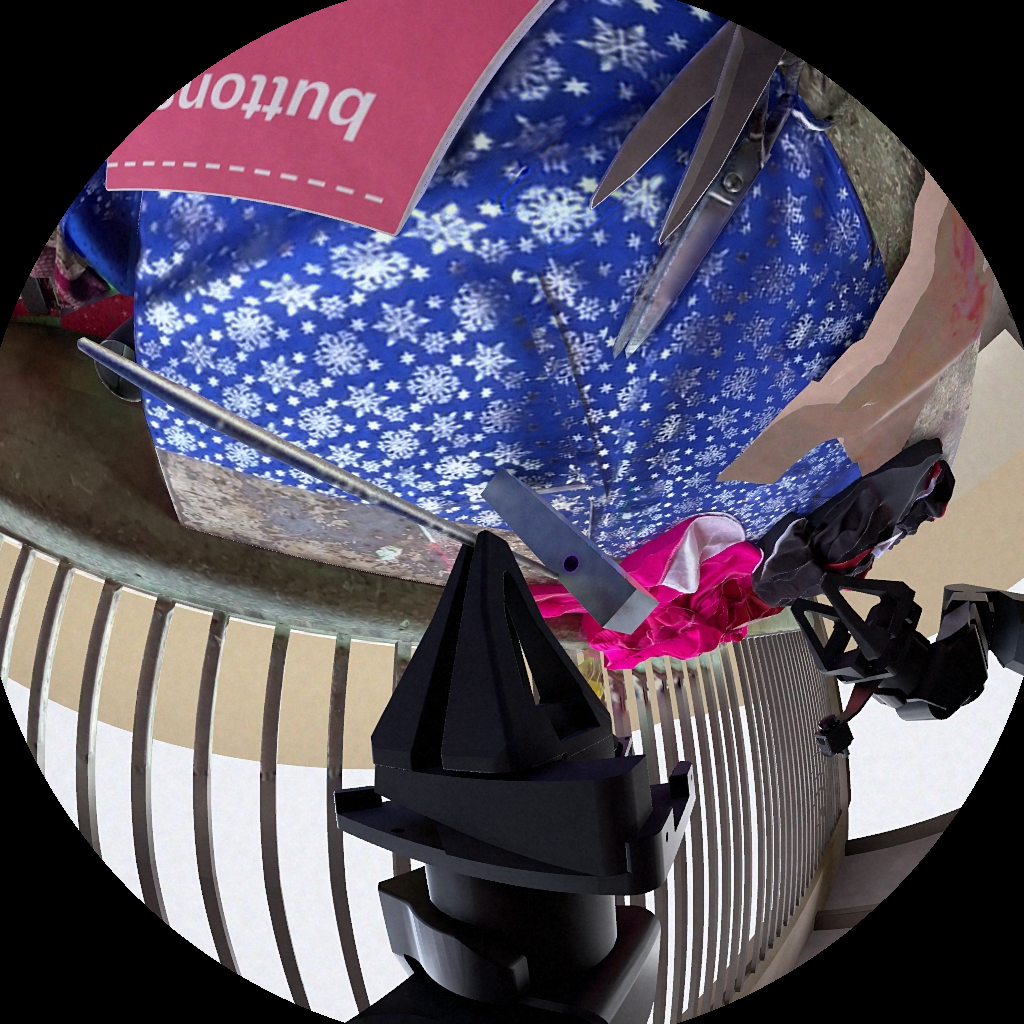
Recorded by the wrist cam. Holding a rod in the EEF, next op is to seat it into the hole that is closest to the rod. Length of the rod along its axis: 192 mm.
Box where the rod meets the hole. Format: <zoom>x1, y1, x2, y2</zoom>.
<zoom>500, 520, 600, 620</zoom>
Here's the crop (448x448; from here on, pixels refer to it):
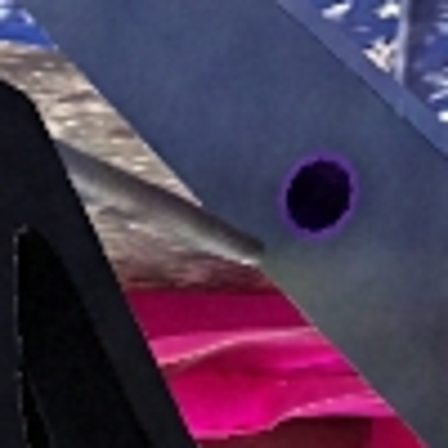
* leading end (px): (258,253)
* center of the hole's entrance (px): (318,195)
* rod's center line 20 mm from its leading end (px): (171,216)
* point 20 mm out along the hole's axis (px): (220,143)
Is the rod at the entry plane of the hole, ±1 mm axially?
yes
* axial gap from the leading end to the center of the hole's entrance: 0.2 mm
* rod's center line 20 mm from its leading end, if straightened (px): (155,207)
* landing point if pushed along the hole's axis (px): (259,254)
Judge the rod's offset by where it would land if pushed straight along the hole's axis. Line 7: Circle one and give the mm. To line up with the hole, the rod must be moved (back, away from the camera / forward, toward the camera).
Forward, toward the camera, 3.5 mm
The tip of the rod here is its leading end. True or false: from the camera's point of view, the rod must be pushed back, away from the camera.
False
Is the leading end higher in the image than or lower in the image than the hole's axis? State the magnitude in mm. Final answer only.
8.6 mm lower
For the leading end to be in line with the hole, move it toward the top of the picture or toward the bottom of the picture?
up
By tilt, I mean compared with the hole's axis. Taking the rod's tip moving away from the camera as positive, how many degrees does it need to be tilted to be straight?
-6°
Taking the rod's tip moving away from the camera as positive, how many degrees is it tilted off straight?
6°
